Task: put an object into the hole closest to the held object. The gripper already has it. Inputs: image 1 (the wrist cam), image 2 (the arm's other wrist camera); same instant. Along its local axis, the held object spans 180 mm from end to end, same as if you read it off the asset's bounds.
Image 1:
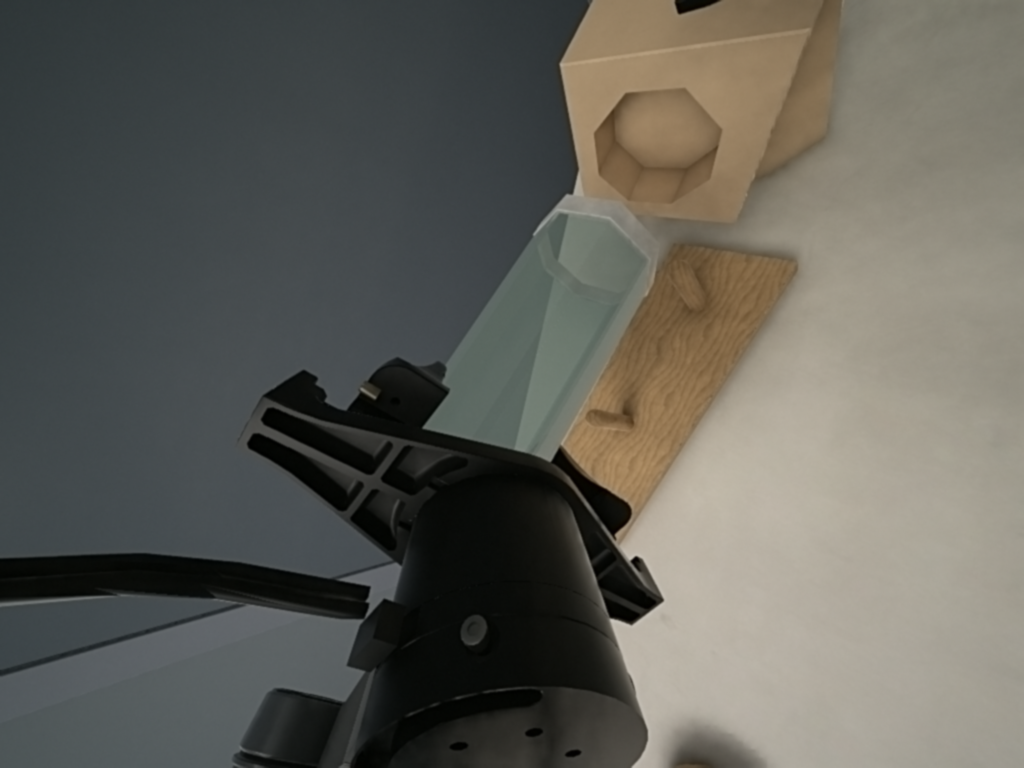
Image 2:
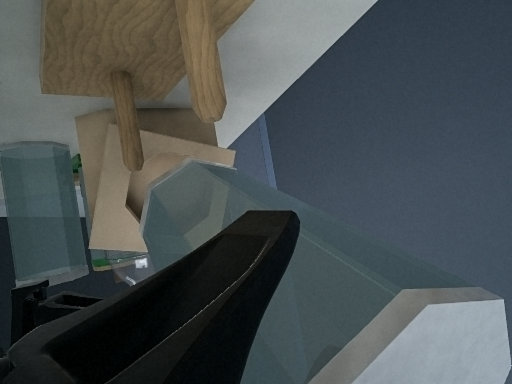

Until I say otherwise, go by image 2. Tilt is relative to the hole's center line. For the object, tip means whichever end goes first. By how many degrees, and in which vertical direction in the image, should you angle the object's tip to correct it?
8° down
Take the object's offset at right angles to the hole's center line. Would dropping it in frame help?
No
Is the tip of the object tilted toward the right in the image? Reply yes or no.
no
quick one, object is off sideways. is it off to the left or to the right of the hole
to the right
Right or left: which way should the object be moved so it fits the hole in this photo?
left
